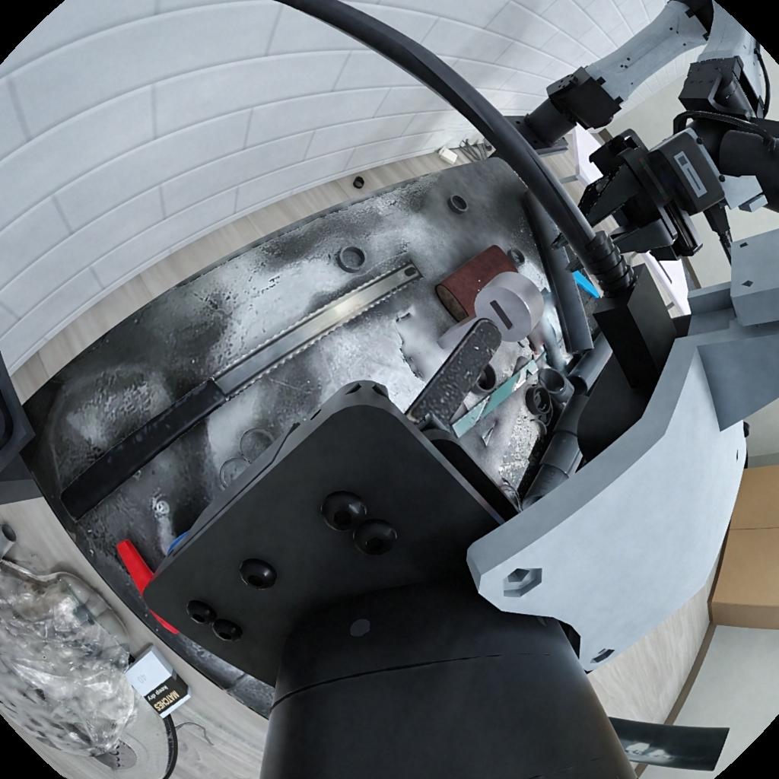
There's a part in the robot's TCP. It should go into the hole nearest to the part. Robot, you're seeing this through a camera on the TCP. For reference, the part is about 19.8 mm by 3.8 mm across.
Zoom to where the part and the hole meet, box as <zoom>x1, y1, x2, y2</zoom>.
<zoom>410, 260, 560, 410</zoom>
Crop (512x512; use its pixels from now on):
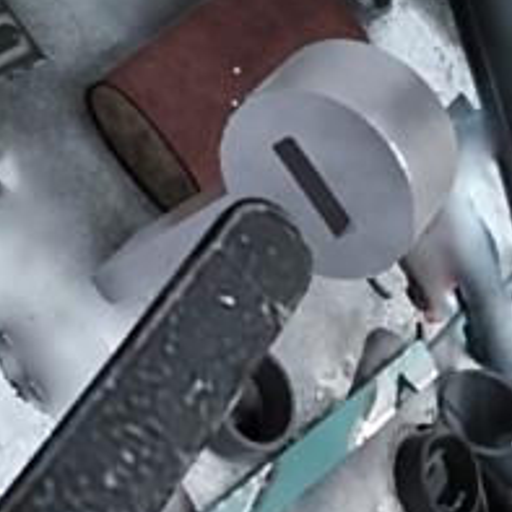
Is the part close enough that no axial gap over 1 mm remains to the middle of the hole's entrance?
no
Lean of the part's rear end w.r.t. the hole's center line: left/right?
right
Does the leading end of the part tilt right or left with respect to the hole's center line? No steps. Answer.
left
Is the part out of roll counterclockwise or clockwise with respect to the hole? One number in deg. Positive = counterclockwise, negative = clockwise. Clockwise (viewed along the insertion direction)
+6
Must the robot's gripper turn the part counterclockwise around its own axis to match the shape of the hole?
no
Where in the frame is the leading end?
(286, 220)
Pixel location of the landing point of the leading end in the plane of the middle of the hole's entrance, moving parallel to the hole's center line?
(326, 176)
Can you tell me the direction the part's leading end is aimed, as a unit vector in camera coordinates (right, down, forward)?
[0.58, -0.68, 0.46]
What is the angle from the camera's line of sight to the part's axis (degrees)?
44°
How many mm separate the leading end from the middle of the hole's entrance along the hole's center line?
16.0 mm
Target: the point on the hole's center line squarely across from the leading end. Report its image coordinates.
(274, 231)
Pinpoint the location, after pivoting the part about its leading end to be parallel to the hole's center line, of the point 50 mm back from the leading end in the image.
(129, 391)
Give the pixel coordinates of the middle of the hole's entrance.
(314, 187)
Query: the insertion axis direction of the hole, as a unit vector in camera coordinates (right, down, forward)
[0.64, -0.62, 0.44]
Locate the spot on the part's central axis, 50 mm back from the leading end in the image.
(152, 409)
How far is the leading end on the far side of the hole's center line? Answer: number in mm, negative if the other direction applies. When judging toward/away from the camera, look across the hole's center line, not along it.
-4.1
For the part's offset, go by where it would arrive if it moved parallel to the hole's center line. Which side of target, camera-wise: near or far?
Near.
